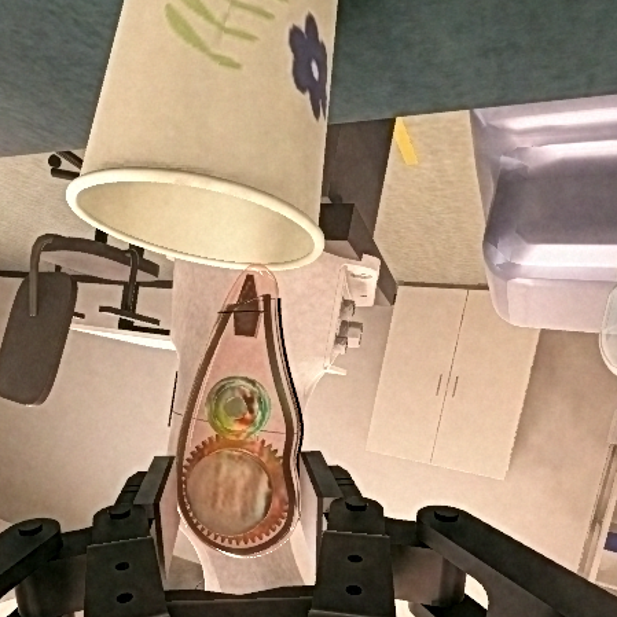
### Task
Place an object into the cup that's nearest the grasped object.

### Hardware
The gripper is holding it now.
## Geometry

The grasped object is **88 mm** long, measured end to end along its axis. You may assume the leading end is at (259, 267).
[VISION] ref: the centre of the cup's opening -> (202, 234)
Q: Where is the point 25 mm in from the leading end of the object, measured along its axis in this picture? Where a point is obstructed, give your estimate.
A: (253, 351)

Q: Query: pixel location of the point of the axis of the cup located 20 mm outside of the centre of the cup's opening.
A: (191, 302)

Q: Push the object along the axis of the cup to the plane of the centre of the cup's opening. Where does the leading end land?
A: (263, 245)

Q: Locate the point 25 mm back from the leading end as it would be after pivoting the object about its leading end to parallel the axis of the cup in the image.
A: (245, 350)

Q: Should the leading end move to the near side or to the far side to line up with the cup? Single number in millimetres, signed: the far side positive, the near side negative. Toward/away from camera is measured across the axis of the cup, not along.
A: 1.4

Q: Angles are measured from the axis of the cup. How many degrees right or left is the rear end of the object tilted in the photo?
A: 6° right.

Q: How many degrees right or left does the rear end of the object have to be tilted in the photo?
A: 6° left.
